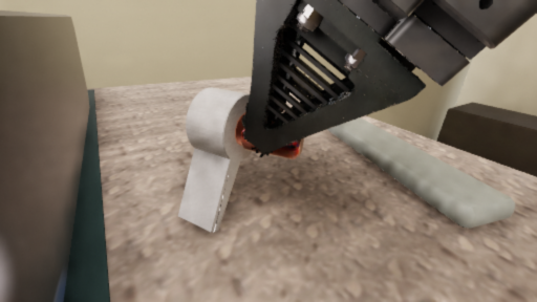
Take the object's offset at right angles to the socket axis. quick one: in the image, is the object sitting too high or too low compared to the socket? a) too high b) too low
b

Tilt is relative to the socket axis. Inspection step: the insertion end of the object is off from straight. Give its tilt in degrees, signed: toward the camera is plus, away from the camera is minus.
8°

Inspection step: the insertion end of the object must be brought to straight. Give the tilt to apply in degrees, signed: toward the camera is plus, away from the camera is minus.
-8°

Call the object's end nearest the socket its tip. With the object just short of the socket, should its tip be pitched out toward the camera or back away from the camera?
Back away from the camera

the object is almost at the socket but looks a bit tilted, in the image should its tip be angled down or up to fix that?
its tip should be angled up.

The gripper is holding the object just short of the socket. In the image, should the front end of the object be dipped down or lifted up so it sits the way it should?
up
